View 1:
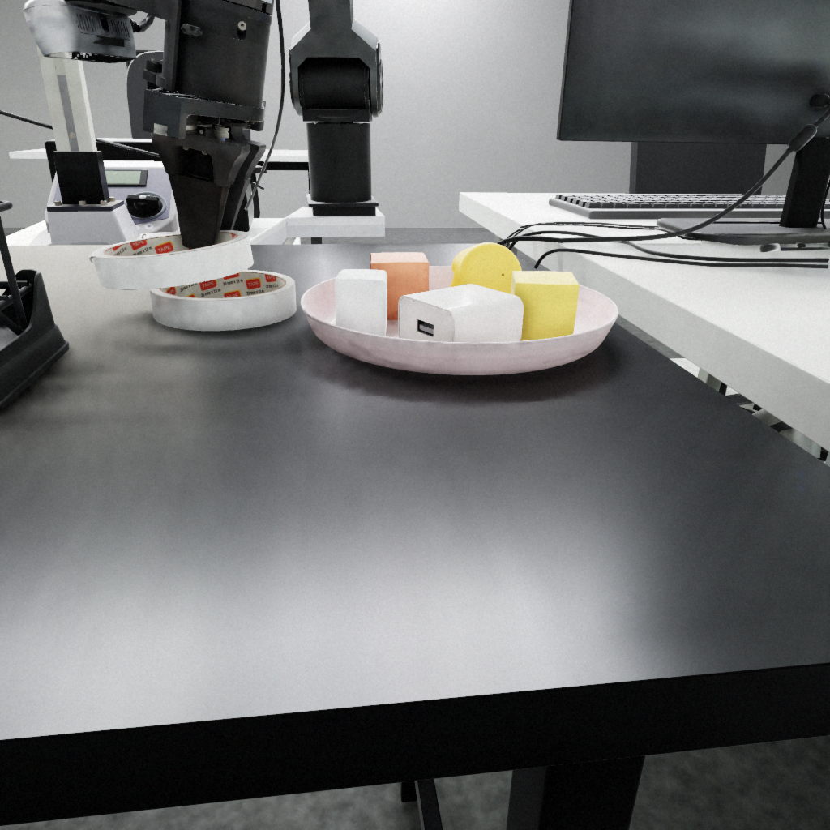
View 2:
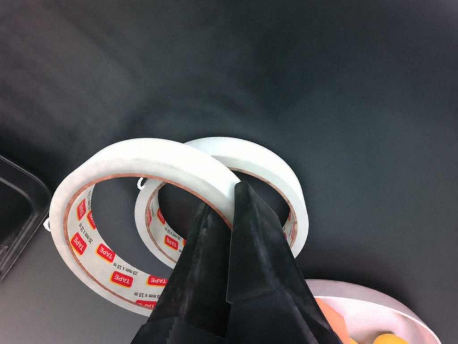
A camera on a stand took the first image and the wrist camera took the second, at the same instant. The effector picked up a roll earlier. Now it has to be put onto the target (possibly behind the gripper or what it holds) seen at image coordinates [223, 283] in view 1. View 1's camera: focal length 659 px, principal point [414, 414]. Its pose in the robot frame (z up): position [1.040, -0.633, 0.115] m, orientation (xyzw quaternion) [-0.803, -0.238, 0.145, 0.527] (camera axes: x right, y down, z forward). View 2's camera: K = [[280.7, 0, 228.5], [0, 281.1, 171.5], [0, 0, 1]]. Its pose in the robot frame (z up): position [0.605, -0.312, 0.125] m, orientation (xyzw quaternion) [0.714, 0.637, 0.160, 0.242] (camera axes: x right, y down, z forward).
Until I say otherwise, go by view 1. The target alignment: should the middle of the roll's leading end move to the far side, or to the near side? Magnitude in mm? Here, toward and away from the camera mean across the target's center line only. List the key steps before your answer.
View 1: leading end at [179, 272], target at [223, 283]
View 2: leading end at [166, 226], target at [219, 230]
Let g be the gap along the axis, d the offset away from view 1's camera, and s the offset to the right in view 1
s ≈ -26.3 mm
In view 1 it looks 7.9 mm out along the axis: 0.98 g + 0.21 d + 0.01 s = 7.9
In view 2 it looks 1.9 mm out along the axis: 0.71 g - 0.63 d + 0.29 s = 1.9
Solving: g = 9.3 mm, d = -4.6 mm
=> 4.6 mm to the far side
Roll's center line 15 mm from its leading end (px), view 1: [173, 247]
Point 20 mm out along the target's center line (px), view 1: [220, 252]
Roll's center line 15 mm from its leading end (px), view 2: [154, 248]
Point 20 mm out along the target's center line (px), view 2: [215, 261]
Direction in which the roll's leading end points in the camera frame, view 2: [0.15, -0.48, 0.86]
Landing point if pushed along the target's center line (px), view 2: [171, 213]
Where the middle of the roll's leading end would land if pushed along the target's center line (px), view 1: [180, 287]

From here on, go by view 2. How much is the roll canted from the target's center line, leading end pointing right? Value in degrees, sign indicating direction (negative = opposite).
5

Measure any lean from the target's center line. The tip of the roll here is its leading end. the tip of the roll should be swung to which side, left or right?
left
